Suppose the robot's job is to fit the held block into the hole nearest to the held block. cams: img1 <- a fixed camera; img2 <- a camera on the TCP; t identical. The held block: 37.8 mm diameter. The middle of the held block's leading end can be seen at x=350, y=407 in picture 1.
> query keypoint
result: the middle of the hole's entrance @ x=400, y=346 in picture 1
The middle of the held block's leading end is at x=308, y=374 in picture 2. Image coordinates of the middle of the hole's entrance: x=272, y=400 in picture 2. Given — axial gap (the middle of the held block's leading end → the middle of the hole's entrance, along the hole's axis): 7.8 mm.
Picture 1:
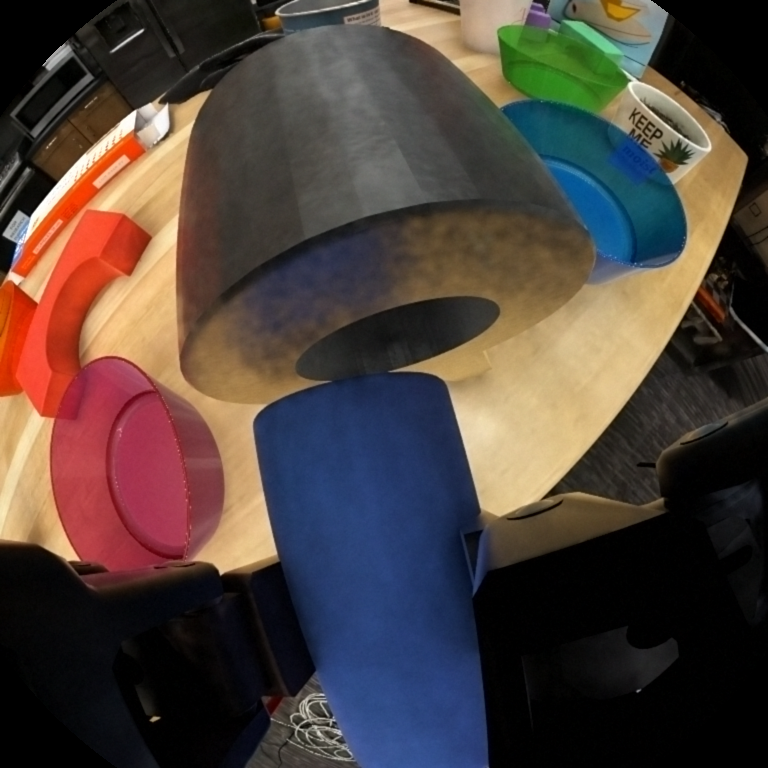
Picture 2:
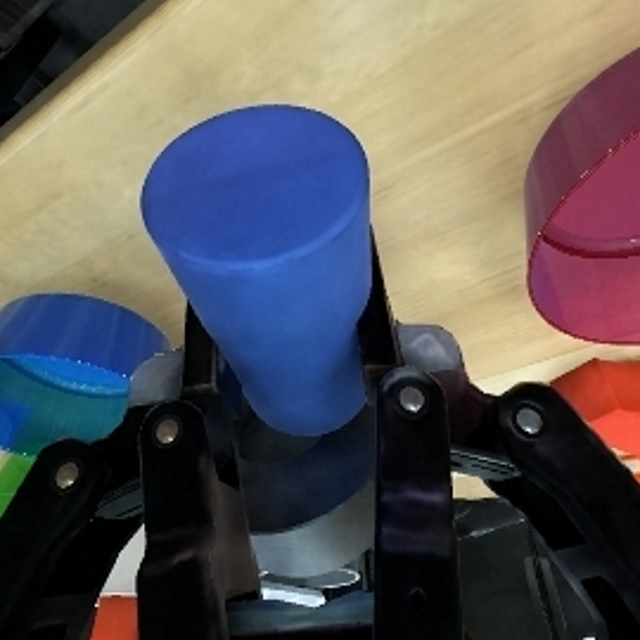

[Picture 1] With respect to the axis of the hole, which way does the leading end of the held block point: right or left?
right

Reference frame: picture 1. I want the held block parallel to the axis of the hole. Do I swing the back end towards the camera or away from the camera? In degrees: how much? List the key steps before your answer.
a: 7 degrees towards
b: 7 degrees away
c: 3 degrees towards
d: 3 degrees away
Leading end at x=350, y=407
50 mm back along its center line: x=409, y=646
If it were straight, that would be at x=417, y=630
The difference has a component of 15.4 px towards the camera
At about 2.61 px/mm, that's 15.4 / 2.61 = 5.9 mm
Its back end leans asin(5.9 / 50) = 7° that way, so its leading end points away from the camera
Final answer: b

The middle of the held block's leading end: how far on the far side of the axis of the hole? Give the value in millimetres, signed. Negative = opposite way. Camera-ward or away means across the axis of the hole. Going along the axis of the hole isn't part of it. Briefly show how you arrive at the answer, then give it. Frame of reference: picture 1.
Picture 1: leading end at x=350, y=407, hole at x=400, y=346
Picture 2: leading end at x=308, y=374, hole at x=272, y=400
Let g be the gap along the axis, d the offset away from picture 1's camera, and s the offset to the right in picture 1
s ≈ -12.3 mm
In picture 1 it looks 8.2 mm out along the axis: 0.97 g + 0.26 d + 0.03 s = 8.2
In picture 2 it looks 2.4 mm out along the axis: 0.52 g + 0.76 d + 0.38 s = 2.4
Solving: g = 7.8 mm, d = 4.0 mm
Final answer: 4.0
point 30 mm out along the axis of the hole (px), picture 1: x=446, y=503
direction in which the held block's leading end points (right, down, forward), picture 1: [-0.23, -0.93, 0.28]
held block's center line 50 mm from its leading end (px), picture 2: x=279, y=272
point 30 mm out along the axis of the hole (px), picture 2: x=247, y=343
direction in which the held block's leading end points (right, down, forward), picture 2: [0.12, 0.54, 0.84]
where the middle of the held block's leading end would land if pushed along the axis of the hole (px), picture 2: x=312, y=387
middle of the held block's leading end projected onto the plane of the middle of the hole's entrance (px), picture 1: x=340, y=369

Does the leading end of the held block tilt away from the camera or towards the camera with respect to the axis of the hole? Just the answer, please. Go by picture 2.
away

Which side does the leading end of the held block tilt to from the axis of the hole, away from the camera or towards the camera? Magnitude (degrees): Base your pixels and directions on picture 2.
away, 7 degrees
